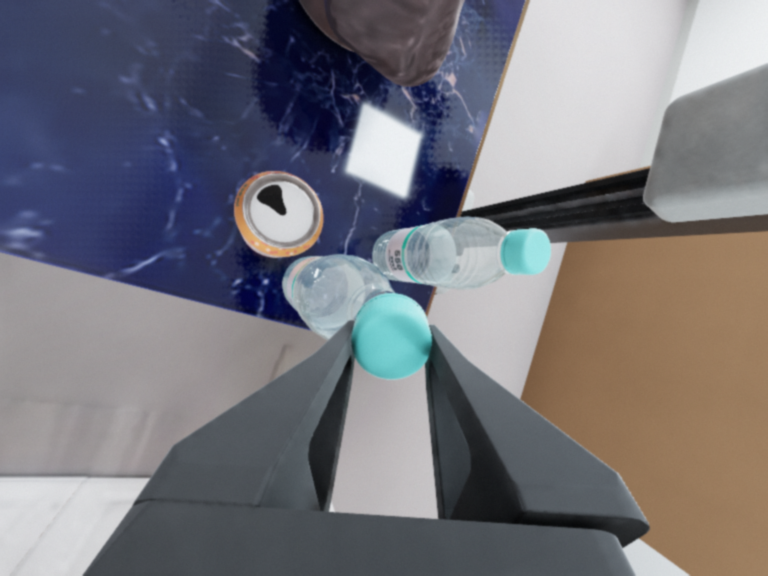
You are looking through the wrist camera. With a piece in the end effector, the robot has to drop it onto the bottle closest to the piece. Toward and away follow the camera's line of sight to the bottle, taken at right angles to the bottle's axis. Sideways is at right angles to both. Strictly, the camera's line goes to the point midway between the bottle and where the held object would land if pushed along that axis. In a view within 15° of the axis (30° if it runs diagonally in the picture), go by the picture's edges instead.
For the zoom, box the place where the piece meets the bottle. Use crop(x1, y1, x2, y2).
crop(290, 220, 470, 400)
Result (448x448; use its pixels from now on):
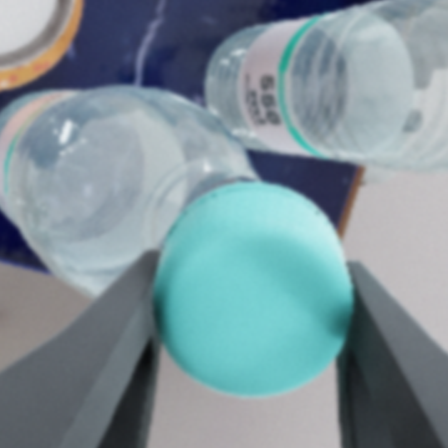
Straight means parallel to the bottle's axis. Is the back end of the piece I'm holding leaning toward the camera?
Yes.
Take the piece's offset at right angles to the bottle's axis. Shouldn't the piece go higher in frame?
Yes
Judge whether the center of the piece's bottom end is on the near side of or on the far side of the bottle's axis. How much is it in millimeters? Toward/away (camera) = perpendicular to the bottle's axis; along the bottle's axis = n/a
Near side, 6.9 mm
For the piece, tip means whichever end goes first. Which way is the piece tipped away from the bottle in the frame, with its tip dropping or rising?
rising
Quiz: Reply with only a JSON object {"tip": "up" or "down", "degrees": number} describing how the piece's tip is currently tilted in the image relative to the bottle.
{"tip": "up", "degrees": 21}
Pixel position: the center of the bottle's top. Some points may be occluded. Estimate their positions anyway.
[212, 228]
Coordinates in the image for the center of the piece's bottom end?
[251, 268]
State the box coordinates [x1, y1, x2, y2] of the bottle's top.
[143, 156, 275, 298]
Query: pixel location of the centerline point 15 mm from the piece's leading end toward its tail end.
[252, 310]
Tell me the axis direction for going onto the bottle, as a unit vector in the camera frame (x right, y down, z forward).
[-0.43, -0.09, 0.90]
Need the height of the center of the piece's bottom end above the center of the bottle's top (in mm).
34.6 mm
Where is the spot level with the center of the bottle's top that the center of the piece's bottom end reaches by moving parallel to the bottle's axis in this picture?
[179, 232]
